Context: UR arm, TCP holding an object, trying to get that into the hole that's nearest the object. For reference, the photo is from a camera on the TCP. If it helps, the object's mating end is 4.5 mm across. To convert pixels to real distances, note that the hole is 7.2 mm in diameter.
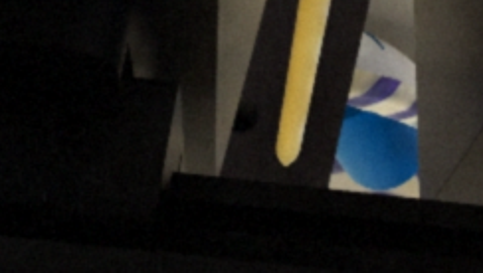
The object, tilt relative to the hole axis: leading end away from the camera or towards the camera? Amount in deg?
7.4 degrees towards
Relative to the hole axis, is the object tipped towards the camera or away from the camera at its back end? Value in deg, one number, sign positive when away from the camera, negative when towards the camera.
+7.4
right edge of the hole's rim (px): (258, 116)
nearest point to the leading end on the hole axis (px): (240, 112)
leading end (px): (285, 162)
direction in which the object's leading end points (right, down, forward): [-0.14, 0.65, 0.75]
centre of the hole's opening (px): (240, 114)
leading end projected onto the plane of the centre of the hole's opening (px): (285, 164)
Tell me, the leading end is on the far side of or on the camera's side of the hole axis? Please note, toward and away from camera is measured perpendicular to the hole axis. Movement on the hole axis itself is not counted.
camera's side
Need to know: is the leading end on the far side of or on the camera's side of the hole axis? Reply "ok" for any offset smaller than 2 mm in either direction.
camera's side
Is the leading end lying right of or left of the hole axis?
right
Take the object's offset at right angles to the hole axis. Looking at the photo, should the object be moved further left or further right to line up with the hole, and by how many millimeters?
Further left, 10.0 mm
